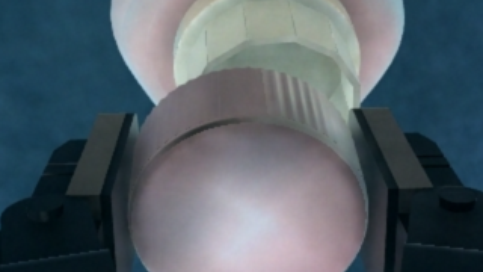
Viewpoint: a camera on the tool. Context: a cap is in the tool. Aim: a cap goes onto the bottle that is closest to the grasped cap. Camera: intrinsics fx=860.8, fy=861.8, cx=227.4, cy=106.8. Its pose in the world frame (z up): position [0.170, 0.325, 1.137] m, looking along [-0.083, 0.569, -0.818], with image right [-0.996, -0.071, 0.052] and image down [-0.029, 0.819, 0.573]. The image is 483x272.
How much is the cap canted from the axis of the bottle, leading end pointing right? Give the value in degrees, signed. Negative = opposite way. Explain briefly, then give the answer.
Leading end at (243, 166)
10 mm back along its center line: (246, 197)
If it were straight, that would be at (247, 202)
The difference has a component of 0.9 px left
At about 5.86 px/mm, that's 0.9 / 5.86 = 0.2 mm
Its rear end leans asin(0.2 / 10) = 1° that way, so its leading end points right
Answer: 1
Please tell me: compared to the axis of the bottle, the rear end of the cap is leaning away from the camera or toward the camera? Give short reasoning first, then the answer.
If it were straight, the cap would be seen about 39° from end-on
It's seen about 33° from end-on
Its rear end leans 39 - 33 = 6° toward the camera, so its leading end points away from the camera
Answer: Toward
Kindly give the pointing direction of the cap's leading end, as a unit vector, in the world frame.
[-0.04, 0.11, -0.99]
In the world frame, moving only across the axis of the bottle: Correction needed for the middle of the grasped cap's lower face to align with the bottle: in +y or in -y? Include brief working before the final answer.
Move right ≈ 7.1 mm, along [-0.98, -0.20, 0.00]
Move away from the camera ≈ -0.2 mm, along [-0.20, 0.98, 0.00]
y: 7.1 × -0.2 + -0.2 × 0.98 = -1.6 mm
Answer: -y
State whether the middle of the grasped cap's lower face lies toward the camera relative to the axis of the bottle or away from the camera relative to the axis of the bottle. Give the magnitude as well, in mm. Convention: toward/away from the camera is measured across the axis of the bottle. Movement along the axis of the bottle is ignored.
0.2 mm away
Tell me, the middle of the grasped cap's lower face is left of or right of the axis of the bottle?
Left
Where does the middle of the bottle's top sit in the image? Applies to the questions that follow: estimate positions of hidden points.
(274, 111)
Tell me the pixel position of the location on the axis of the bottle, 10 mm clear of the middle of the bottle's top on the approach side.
(279, 142)
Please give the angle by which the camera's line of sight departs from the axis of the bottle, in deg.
36
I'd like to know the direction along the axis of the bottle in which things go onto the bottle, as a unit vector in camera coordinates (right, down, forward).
[-0.05, -0.57, 0.82]
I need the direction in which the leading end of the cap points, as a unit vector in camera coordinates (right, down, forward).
[-0.02, -0.48, 0.88]
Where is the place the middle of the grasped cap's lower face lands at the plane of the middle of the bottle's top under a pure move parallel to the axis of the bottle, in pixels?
(238, 116)
